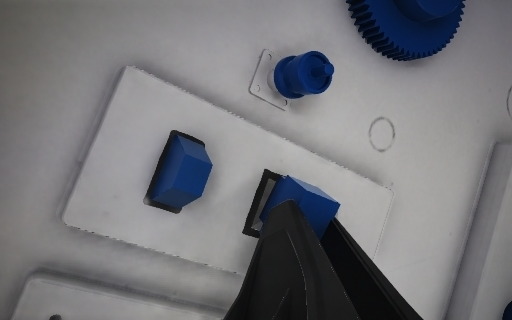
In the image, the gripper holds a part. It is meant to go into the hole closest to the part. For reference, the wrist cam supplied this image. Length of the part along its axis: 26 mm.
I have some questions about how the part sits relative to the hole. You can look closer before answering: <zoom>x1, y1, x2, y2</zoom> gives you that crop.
<zoom>220, 140, 330, 250</zoom>
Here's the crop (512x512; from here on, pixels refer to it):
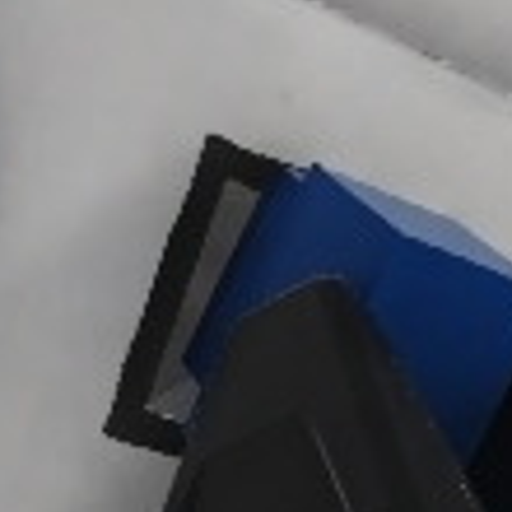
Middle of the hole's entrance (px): [239, 312]
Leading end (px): [273, 279]
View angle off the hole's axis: 30.8°
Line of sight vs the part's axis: 26.9°
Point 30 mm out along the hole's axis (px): [477, 382]
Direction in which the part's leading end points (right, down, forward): [-0.27, -0.24, 0.93]
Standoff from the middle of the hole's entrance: 2.8 mm
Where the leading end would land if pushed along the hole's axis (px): [254, 274]
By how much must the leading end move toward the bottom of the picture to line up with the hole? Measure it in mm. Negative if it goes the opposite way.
3.1
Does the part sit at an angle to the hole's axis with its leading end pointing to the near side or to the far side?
Far side
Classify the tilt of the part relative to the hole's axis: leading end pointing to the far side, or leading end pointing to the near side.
Far side
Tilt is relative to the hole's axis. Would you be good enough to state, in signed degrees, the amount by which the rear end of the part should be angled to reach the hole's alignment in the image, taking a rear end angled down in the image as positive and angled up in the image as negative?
-13.8°
